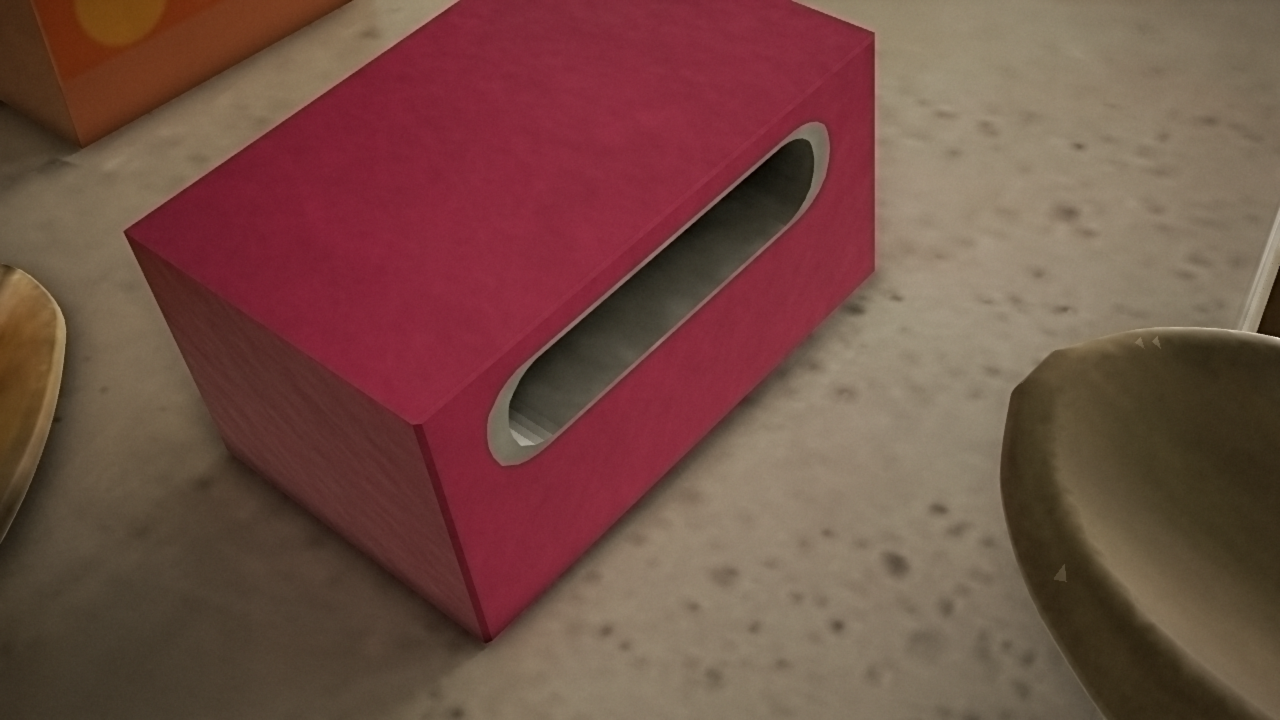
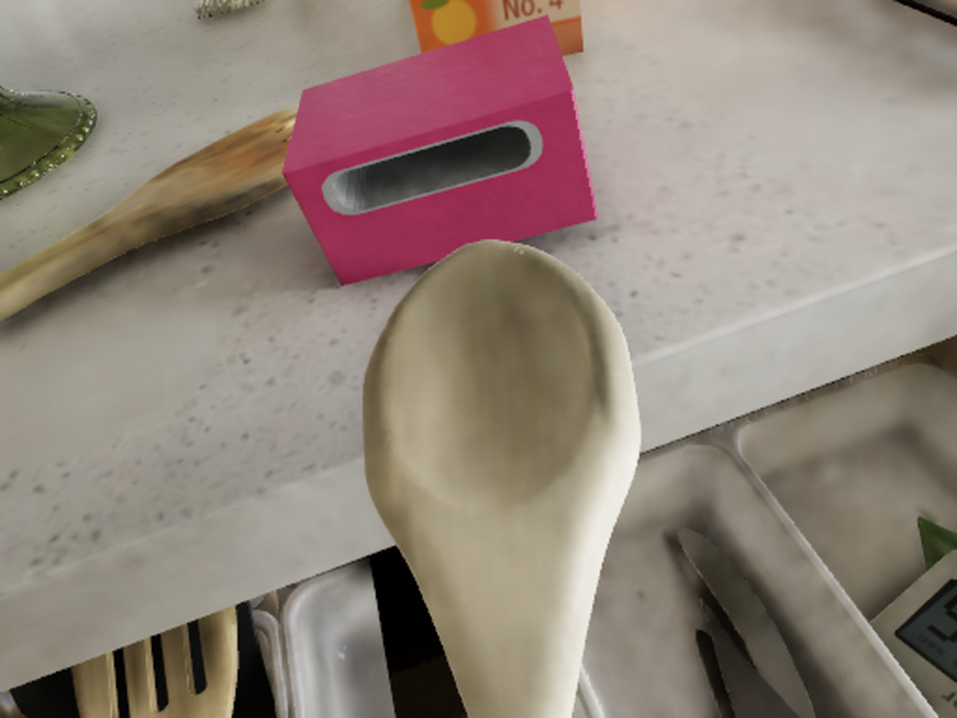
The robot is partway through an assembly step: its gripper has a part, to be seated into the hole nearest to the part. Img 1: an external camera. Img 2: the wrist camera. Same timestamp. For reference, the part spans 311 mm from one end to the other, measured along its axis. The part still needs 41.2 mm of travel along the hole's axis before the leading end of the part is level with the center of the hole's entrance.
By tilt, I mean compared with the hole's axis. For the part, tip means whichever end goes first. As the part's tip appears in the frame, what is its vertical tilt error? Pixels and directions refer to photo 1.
Tip tilted up
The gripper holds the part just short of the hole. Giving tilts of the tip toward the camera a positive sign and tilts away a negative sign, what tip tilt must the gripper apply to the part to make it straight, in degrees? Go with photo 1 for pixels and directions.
-8°
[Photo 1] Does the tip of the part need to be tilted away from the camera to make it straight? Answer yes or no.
yes
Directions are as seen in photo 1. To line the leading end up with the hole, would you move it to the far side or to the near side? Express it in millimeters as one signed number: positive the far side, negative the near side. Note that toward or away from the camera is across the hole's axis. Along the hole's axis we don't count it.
-6.5
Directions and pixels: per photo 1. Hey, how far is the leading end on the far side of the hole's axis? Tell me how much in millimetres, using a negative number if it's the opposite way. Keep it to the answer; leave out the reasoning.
6.5
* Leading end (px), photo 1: (1027, 376)
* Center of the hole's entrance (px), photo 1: (672, 285)
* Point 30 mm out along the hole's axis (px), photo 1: (881, 396)
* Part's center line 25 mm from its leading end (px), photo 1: (1228, 518)
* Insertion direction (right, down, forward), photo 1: [-0.74, -0.43, 0.51]
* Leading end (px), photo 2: (479, 247)
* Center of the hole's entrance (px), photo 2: (431, 170)
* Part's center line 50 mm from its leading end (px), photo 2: (498, 441)
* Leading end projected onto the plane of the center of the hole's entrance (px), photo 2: (470, 157)
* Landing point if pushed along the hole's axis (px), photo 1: (731, 230)
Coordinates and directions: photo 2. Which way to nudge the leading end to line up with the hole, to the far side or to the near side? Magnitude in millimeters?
Far side, 3.1 mm
